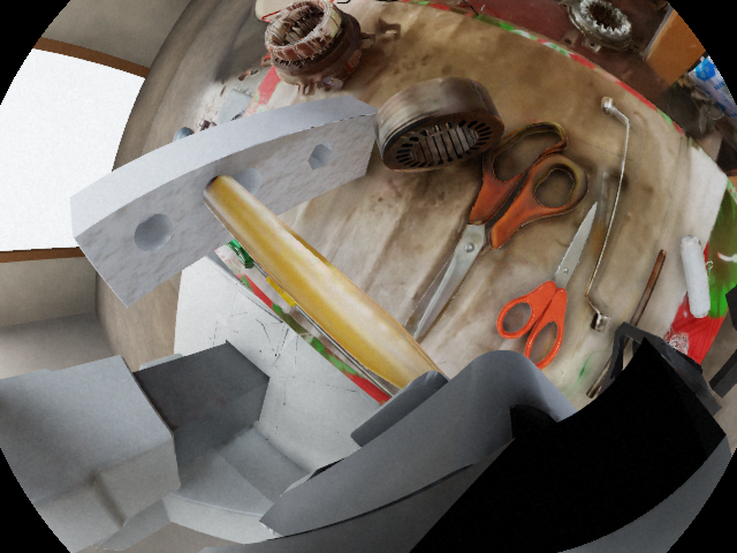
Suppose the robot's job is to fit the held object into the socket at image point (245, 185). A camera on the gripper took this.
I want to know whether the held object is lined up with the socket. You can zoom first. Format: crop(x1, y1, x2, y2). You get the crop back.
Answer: crop(100, 130, 320, 350)
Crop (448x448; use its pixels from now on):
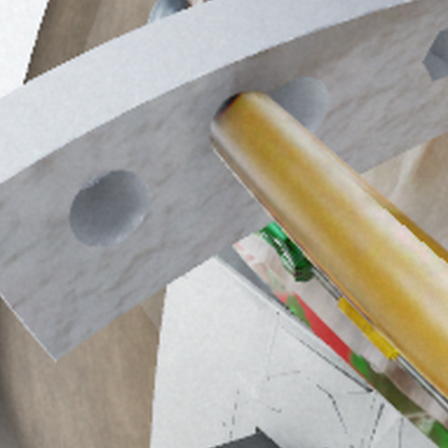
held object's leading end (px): [238, 119]
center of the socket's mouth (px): [295, 113]
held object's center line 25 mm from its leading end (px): [283, 167]
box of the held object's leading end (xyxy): [207, 88, 267, 149]
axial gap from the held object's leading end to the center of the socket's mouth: 10.5 mm
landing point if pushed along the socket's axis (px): [223, 102]
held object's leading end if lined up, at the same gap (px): [312, 129]

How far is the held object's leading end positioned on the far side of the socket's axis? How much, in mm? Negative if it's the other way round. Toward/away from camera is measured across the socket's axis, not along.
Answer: -24.7

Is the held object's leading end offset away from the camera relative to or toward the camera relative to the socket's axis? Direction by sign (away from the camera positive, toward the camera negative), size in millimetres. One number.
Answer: -24.7

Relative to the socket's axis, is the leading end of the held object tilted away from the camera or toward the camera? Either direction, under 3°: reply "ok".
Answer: ok
